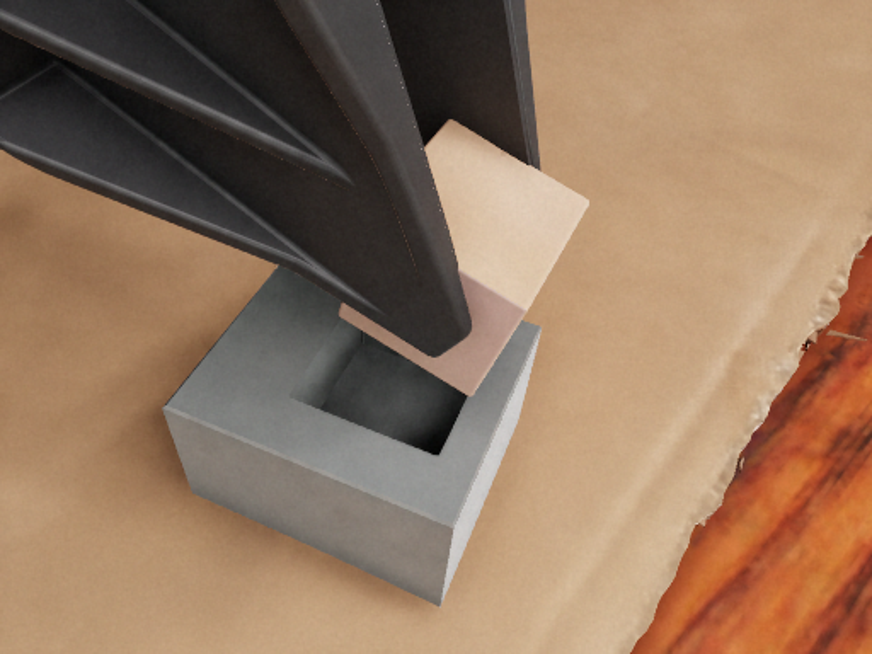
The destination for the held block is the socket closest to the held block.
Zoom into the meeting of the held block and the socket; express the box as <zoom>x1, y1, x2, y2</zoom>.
<zoom>200, 140, 610, 550</zoom>
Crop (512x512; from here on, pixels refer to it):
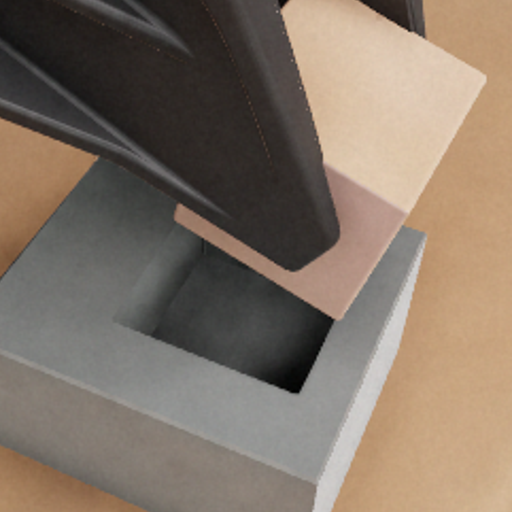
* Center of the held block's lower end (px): (298, 206)
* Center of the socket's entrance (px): (246, 282)
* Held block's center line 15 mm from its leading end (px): (326, 148)
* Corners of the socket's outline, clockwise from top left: (202, 186), (370, 246), (298, 395), (109, 321)
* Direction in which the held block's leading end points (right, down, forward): [-0.26, 0.53, 0.81]
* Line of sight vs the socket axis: 38°
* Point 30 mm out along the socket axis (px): (251, 138)
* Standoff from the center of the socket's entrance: 6.4 mm
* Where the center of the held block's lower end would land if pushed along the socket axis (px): (296, 233)
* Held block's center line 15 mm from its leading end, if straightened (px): (305, 135)
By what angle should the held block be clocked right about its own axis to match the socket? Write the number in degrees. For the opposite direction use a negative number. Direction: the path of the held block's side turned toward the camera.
4
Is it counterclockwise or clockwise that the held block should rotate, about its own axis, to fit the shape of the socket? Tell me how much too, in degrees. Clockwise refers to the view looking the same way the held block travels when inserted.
4° counterclockwise
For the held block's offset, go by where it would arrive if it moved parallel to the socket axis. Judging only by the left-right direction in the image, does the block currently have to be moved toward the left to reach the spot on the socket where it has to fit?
Yes
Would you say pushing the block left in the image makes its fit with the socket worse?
No
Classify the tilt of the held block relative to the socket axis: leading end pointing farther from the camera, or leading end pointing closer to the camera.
Farther
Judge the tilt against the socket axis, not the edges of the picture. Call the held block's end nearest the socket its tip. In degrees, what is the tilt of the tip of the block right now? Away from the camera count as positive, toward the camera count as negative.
+7°
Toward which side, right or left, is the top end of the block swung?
right
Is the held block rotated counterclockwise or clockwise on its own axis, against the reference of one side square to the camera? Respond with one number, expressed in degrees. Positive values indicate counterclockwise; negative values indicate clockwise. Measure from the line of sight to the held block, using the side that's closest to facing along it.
-7
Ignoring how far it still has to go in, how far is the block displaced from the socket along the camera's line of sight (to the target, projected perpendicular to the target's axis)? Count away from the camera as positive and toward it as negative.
+10.5 mm
